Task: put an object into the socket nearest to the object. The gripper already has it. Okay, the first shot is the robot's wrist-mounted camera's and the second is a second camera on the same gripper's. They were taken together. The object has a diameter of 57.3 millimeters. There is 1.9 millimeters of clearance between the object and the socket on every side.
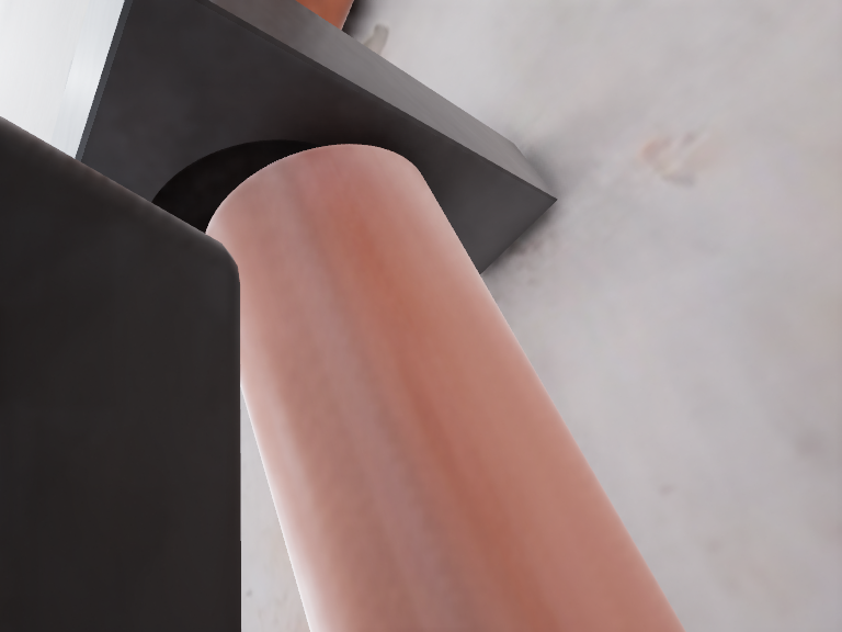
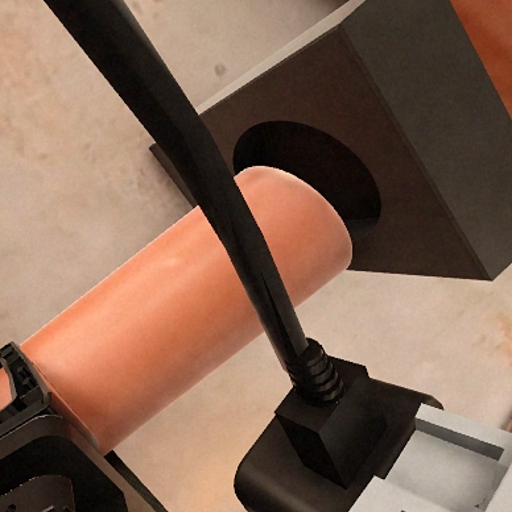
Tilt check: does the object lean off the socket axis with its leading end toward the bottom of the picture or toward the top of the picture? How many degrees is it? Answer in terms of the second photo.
Down, 4°
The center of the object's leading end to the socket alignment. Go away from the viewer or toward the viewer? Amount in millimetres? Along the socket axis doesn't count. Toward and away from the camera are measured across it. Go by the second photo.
Toward, 10.6 mm
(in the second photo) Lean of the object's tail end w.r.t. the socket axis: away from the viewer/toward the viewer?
Away
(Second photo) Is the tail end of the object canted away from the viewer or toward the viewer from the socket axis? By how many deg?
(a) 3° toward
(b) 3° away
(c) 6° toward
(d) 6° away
b
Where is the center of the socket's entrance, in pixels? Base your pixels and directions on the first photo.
(274, 241)
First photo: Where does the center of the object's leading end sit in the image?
(324, 235)
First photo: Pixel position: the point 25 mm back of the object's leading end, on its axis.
(359, 316)
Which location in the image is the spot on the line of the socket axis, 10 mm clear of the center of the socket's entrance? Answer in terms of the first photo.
(283, 269)
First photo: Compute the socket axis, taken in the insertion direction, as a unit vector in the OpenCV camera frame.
[-0.38, -0.79, 0.48]
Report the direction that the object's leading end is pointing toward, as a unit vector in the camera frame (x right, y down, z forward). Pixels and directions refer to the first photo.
[-0.40, -0.82, 0.41]
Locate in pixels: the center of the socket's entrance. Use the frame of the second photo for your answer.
(296, 187)
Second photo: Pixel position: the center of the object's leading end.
(286, 221)
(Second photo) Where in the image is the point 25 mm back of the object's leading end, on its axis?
(239, 258)
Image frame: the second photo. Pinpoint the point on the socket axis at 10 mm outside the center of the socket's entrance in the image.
(278, 203)
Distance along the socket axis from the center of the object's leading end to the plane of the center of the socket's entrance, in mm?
7.2 mm
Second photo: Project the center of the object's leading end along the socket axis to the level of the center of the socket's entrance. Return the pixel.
(298, 210)
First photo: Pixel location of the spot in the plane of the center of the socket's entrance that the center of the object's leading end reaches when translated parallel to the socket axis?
(316, 215)
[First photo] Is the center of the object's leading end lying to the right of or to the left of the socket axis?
Right
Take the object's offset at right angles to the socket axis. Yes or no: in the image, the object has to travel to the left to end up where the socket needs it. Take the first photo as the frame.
Yes
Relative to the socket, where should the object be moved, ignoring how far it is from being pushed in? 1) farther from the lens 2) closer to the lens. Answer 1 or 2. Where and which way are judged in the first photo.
1
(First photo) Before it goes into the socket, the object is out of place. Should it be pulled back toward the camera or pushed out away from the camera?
Pushed out
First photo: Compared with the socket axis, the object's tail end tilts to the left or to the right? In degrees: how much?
Right, 1°
